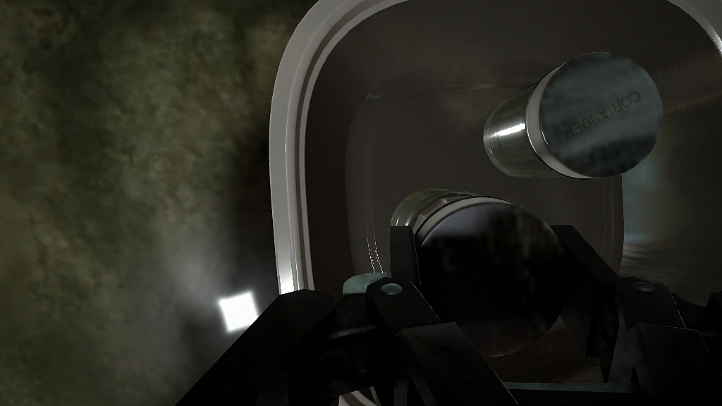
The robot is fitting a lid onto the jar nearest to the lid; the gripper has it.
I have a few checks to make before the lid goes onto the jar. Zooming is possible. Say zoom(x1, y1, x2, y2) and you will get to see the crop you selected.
zoom(340, 146, 600, 406)
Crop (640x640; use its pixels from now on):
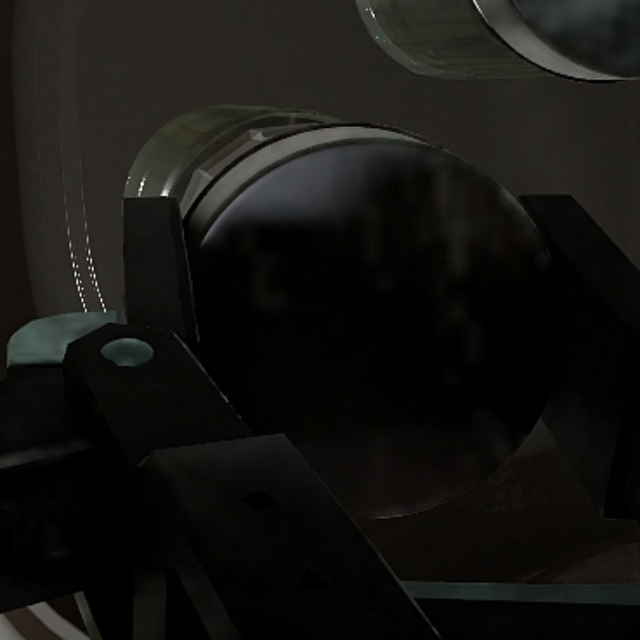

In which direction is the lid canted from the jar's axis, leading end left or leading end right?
right

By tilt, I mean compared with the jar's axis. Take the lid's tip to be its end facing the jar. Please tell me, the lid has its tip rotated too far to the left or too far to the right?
Too far to the right.

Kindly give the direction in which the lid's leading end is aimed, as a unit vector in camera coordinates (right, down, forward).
[0.03, -0.10, 0.99]

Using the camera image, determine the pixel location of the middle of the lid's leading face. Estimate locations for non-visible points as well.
(344, 304)

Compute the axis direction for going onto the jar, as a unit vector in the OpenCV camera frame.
[-0.02, -0.03, 1.00]

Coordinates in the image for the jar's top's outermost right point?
(438, 255)

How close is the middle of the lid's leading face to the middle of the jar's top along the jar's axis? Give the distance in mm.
Hard to tell when looking along the axis: roughly 19 to 39 mm. A look from the side would settle it.

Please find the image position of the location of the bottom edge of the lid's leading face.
(341, 483)

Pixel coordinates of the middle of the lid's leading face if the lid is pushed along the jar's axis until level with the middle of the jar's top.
(296, 272)

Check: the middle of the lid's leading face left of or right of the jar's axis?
left

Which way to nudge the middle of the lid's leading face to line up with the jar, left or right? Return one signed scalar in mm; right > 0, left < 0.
2

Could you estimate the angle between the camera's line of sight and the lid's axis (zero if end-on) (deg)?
16

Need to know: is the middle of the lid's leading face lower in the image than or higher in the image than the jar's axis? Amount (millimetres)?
2 mm lower

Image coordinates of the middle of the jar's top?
(307, 255)

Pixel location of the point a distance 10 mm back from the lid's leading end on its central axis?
(361, 323)

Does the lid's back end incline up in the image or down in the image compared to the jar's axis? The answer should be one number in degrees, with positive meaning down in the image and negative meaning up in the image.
4

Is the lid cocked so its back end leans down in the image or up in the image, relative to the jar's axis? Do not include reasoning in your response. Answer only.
down
